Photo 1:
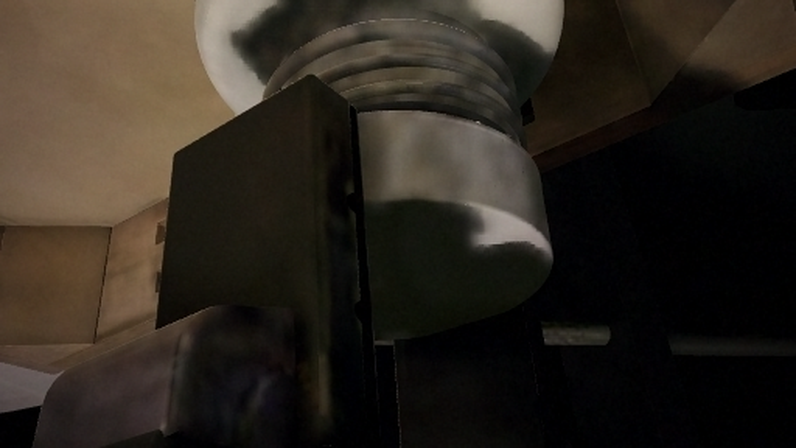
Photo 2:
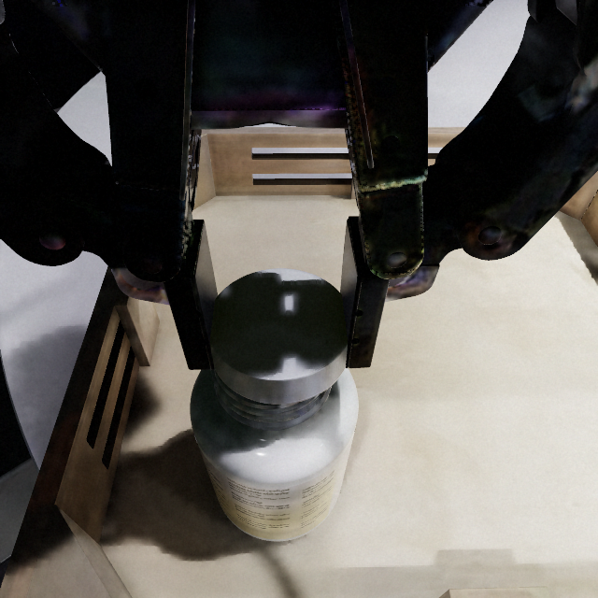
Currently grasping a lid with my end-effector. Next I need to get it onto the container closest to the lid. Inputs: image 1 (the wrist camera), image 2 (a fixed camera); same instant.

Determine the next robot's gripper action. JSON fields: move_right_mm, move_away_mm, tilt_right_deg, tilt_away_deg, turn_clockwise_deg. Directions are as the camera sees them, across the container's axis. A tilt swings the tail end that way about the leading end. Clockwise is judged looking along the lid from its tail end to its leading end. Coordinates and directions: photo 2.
{"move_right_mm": -2.3, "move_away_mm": -0.3, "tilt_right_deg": 0, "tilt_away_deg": -1, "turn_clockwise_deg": 0}
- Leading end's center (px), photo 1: (386, 206)
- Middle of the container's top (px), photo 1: (396, 183)
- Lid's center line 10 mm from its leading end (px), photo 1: (391, 275)
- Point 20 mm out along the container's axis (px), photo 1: (409, 319)
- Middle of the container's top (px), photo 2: (272, 353)
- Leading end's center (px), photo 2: (280, 343)
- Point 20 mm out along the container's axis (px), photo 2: (270, 310)
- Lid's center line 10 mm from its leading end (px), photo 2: (279, 321)
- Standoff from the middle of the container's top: 4.6 mm
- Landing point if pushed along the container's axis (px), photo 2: (280, 352)
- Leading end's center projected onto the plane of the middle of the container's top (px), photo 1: (384, 177)
